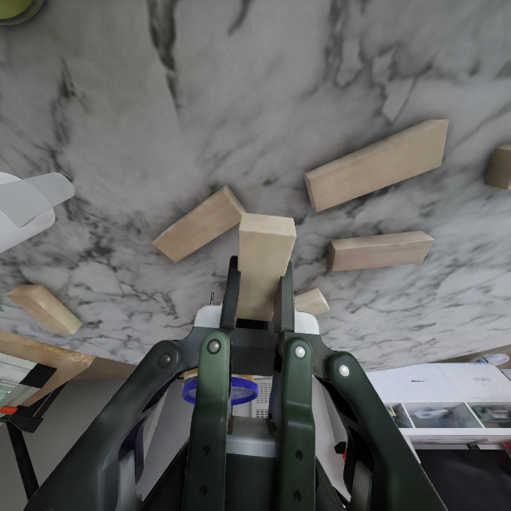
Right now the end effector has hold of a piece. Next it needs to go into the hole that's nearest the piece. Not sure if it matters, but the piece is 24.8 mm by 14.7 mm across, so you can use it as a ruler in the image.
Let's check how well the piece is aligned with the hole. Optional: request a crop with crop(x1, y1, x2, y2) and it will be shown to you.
crop(160, 190, 330, 360)
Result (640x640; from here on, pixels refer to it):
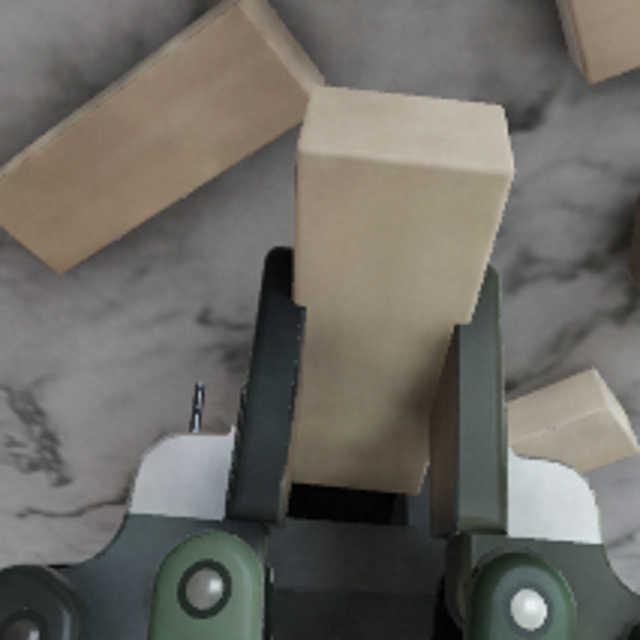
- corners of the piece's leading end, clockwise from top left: (298, 416), (419, 429), (419, 497), (288, 483)
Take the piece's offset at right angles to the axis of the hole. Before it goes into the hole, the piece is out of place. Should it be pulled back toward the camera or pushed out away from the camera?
Pulled back
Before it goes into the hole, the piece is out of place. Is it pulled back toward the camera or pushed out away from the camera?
Pushed out
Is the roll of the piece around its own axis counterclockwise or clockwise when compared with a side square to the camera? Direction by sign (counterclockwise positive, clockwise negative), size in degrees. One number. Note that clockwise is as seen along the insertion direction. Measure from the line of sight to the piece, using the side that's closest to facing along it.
+4
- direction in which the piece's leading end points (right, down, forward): [-0.08, 0.74, 0.67]
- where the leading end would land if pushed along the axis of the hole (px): (353, 475)
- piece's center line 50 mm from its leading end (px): (384, 274)
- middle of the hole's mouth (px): (342, 485)
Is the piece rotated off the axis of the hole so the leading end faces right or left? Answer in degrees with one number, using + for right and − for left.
+1
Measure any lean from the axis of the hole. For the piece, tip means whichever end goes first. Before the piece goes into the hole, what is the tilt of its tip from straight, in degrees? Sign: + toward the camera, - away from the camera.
-6°
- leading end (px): (356, 455)
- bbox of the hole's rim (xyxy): [273, 447, 408, 527]
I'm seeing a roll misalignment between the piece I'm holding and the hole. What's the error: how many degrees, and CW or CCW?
2° CW
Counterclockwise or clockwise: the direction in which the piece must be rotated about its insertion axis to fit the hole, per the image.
counterclockwise
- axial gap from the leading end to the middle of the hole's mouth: 6.6 mm
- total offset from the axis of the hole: 3.3 mm
